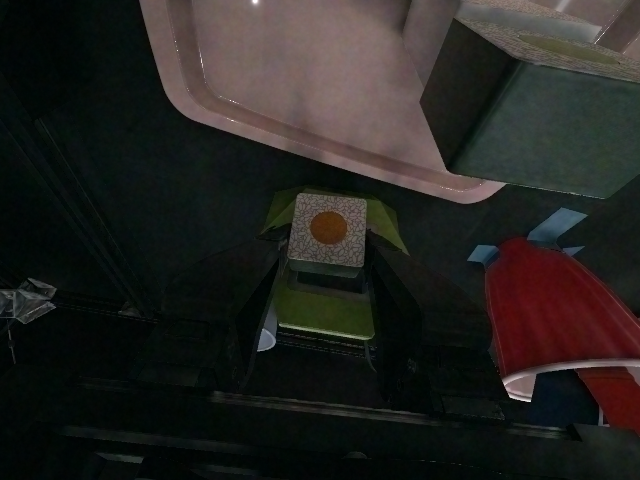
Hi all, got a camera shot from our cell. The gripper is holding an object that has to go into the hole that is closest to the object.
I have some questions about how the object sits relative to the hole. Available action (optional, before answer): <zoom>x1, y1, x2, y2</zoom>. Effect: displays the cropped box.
<zoom>270, 170, 440, 340</zoom>
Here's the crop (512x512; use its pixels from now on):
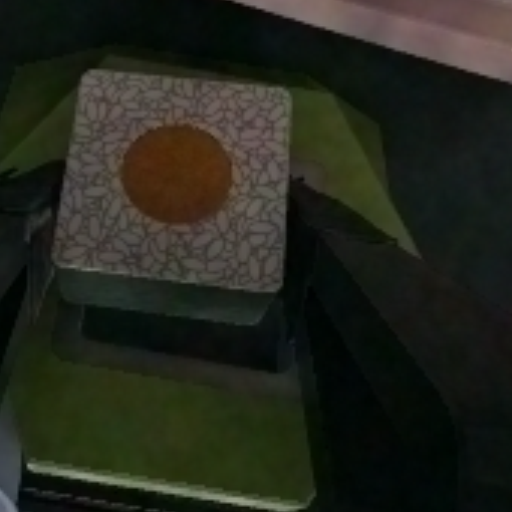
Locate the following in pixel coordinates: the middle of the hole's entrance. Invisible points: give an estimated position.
x=197, y=255
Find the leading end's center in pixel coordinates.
x=170, y=219
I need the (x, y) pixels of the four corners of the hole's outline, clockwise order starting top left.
x=112, y=146, x=305, y=179, x=290, y=375, x=76, y=340
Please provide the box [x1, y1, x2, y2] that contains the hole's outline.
[76, 146, 305, 375]
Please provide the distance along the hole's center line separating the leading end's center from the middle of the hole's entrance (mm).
8.4
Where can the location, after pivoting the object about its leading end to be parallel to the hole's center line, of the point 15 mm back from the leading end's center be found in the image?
x=179, y=187
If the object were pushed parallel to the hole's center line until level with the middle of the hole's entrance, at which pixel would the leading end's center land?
x=165, y=235
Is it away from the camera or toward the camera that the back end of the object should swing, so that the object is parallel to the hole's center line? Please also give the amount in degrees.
1° away
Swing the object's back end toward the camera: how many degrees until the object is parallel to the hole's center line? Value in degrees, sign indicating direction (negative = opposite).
-1
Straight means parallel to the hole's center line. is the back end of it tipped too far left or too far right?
left
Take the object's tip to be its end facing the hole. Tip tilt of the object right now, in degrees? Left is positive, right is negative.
-3°
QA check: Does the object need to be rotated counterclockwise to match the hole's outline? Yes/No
No
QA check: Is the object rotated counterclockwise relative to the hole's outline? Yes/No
Yes
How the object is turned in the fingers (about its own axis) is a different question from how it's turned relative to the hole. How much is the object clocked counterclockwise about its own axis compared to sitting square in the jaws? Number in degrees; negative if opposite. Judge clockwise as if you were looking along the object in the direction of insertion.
-1
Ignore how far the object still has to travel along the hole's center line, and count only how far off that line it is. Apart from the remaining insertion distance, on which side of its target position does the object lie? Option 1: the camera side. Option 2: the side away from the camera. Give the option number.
2
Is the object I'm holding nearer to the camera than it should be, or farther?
It's farther than it should be.
